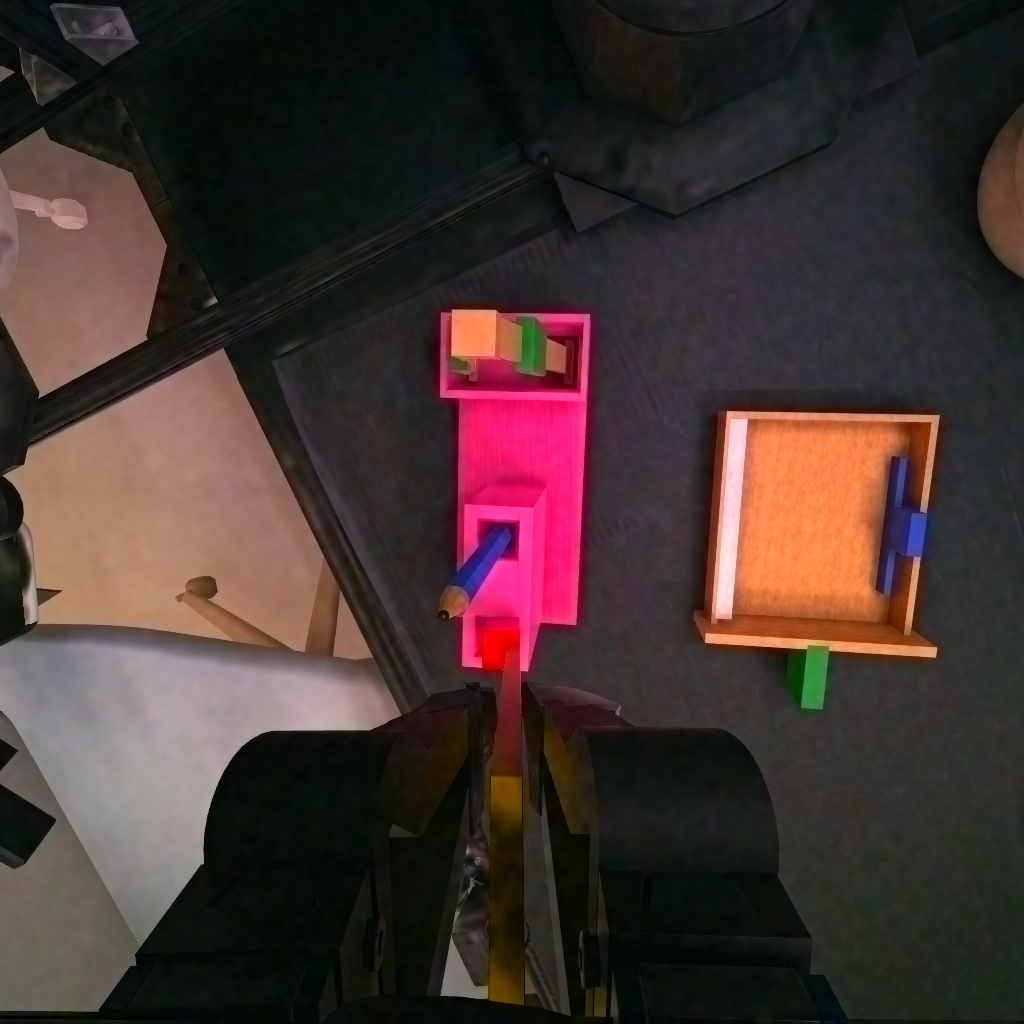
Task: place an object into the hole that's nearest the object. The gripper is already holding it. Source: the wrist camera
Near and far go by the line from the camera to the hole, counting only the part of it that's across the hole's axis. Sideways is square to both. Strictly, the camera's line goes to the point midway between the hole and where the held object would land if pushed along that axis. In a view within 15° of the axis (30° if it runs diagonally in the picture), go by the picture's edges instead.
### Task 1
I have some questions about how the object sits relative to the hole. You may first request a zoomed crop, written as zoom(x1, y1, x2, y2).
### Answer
zoom(420, 540, 570, 690)
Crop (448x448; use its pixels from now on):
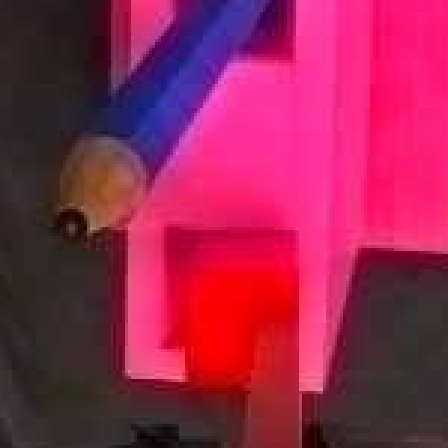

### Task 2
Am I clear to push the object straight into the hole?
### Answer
Not yet. Swing the object's tail end 16 deg away from the viewer, pivoting on its leading end. Twist it 3 deg clockwise, as seen from its tail end. Shift the object 3.2 mm to the left and 6.4 mm away from the viewer. Then push it straight in.
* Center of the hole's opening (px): (225, 290)
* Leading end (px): (252, 276)
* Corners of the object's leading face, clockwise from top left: (206, 230), (297, 230), (298, 322), (206, 323)
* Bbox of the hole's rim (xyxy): [160, 223, 292, 357]
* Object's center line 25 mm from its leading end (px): (248, 295)
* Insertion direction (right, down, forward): [0.13, -0.17, 0.98]
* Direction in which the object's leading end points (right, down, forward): [0.01, 0.08, 1.00]
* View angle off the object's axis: 7 deg
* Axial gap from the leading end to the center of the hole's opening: 5.6 mm
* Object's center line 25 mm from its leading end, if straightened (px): (228, 335)
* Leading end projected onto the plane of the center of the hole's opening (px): (256, 264)
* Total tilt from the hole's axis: 16 deg
